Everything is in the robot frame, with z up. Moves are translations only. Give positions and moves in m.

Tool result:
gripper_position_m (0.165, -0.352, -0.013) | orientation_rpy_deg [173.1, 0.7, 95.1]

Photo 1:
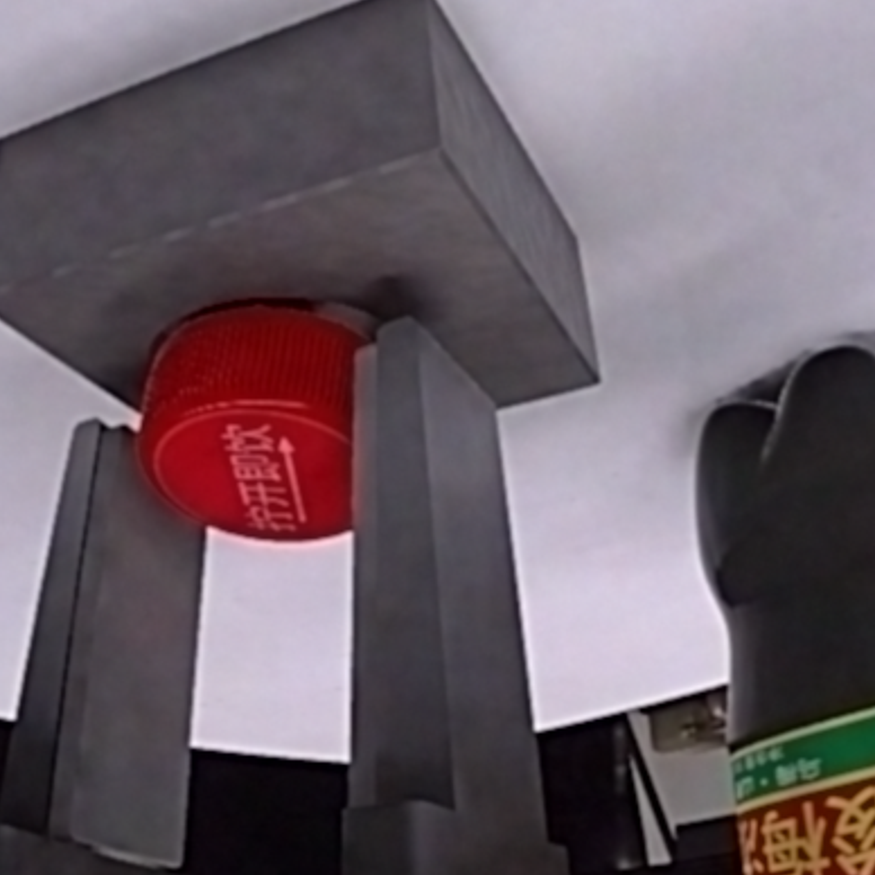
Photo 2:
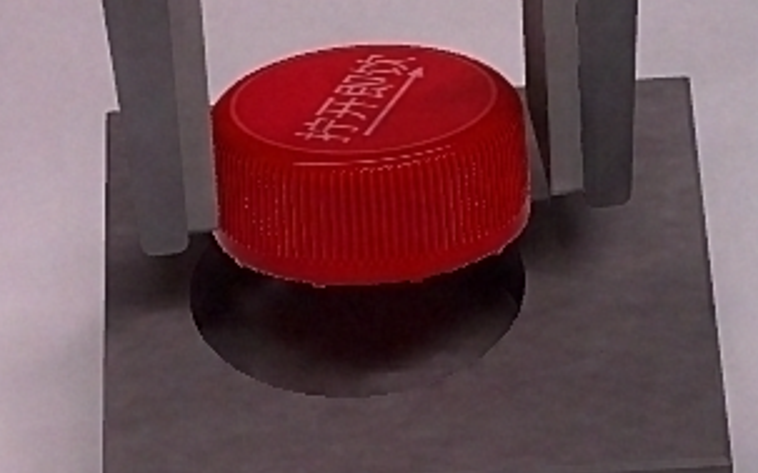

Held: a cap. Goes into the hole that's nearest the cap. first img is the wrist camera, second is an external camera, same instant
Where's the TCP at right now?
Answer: (0.165, -0.352, -0.013)

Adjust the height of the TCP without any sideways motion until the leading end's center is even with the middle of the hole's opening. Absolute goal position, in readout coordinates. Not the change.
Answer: (0.165, -0.352, -0.018)

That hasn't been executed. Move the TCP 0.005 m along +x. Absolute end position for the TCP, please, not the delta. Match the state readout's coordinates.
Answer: (0.170, -0.352, -0.013)
